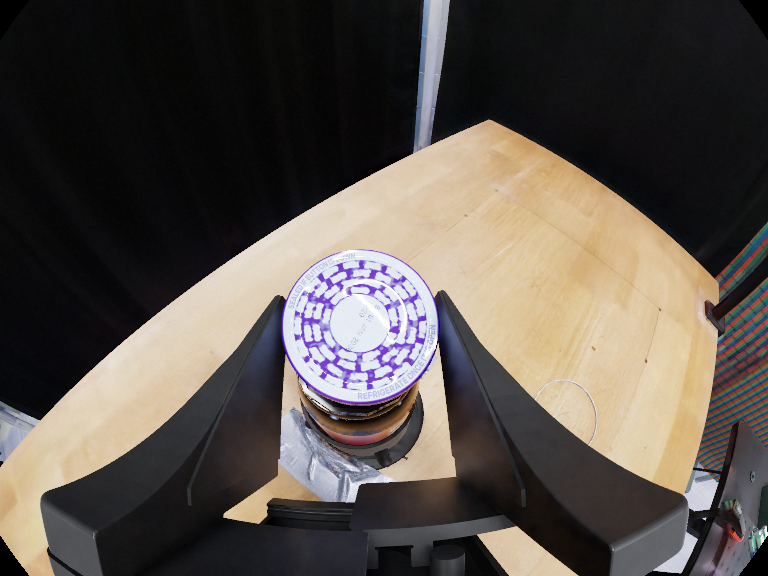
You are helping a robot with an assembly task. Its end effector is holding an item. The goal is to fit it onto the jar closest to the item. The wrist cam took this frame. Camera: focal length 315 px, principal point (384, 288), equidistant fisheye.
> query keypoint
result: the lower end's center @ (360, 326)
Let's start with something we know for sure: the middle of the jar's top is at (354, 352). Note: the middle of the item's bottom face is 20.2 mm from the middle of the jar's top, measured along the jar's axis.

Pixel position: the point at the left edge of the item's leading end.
(283, 333)
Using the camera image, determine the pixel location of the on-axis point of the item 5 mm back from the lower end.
(359, 323)
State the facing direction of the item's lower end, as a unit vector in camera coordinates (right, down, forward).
[-0.04, 0.32, 0.95]
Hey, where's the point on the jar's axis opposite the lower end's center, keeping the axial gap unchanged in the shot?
(352, 333)
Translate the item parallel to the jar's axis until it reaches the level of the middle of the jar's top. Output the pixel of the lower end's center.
(361, 345)
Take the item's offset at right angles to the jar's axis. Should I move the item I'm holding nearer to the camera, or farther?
I should move it nearer.
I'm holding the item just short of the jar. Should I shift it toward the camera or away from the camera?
I should shift it toward the camera.
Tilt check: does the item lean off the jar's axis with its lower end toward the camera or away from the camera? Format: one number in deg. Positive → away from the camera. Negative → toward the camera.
15
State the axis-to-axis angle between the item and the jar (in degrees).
15 degrees
